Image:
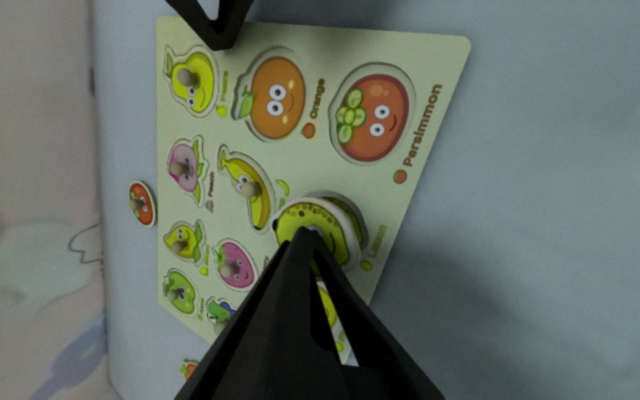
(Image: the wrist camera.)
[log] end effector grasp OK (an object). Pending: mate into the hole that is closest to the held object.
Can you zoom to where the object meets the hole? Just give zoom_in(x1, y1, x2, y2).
zoom_in(230, 150, 410, 330)
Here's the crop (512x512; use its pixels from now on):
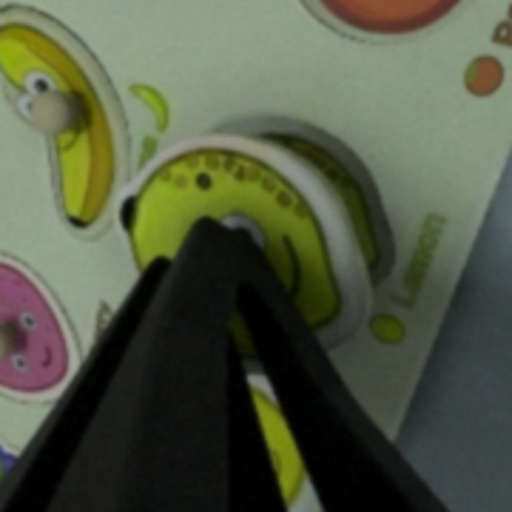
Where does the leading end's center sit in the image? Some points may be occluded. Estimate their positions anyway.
(237, 250)
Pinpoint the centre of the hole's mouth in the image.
(275, 218)
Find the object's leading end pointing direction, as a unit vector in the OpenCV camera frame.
[0.42, -0.14, 0.90]
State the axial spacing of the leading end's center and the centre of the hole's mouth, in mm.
21.6
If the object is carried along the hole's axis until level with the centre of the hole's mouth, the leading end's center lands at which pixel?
(274, 218)
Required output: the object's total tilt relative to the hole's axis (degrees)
4
